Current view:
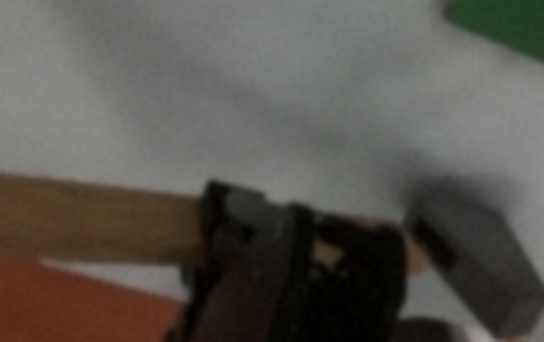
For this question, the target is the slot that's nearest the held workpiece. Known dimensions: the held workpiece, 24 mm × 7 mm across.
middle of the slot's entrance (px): [433, 242]
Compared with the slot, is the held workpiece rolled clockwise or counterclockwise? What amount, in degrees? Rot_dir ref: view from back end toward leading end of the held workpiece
1° counterclockwise
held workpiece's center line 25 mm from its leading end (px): [356, 242]
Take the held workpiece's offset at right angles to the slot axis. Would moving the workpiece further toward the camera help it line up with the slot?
No
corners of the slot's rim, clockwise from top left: [419, 213], [458, 256], [448, 274], [410, 231]
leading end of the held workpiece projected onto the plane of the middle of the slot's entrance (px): [447, 244]
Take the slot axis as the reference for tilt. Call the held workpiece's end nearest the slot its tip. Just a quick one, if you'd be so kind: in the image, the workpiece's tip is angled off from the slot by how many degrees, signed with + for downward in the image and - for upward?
+6°
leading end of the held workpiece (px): [407, 246]
